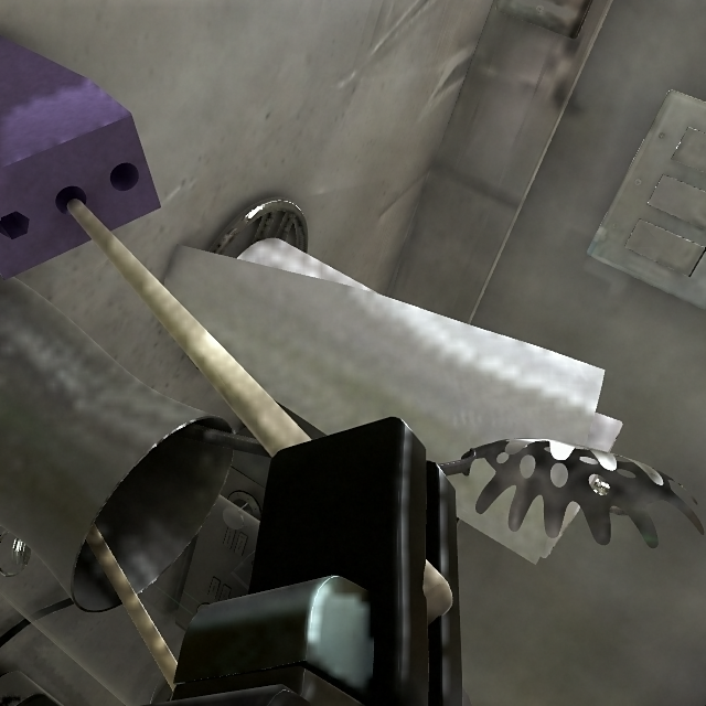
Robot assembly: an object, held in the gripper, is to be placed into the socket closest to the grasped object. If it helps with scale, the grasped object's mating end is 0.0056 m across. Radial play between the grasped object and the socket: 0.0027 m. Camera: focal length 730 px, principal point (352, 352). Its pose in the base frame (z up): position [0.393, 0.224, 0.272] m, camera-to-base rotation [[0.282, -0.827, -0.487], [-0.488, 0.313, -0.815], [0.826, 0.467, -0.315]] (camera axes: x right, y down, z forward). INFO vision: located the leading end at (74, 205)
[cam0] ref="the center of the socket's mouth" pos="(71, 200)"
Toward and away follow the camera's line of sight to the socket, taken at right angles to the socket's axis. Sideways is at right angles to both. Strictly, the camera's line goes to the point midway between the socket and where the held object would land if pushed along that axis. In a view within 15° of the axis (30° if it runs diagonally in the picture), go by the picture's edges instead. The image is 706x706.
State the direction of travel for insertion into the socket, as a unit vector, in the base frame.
[0.00, -0.34, -0.94]
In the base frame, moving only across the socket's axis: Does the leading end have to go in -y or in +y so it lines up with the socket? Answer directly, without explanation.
+y
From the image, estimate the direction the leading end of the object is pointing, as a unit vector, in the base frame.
[-0.21, -0.52, -0.83]
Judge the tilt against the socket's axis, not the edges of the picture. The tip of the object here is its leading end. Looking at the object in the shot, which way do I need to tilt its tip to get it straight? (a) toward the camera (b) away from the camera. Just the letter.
a
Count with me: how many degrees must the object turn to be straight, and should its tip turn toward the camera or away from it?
17 degrees, toward the camera.
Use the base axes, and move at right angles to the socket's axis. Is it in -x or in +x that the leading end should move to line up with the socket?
+x
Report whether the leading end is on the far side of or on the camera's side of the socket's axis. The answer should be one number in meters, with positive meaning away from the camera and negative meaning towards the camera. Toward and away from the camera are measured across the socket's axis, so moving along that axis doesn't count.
0.0017
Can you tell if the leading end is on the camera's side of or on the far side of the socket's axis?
Far side
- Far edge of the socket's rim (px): (80, 210)
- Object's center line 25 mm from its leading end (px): (89, 221)
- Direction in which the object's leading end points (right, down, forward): [-0.49, -0.37, 0.79]
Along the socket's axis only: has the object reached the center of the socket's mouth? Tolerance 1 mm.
Yes
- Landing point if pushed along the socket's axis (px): (73, 204)
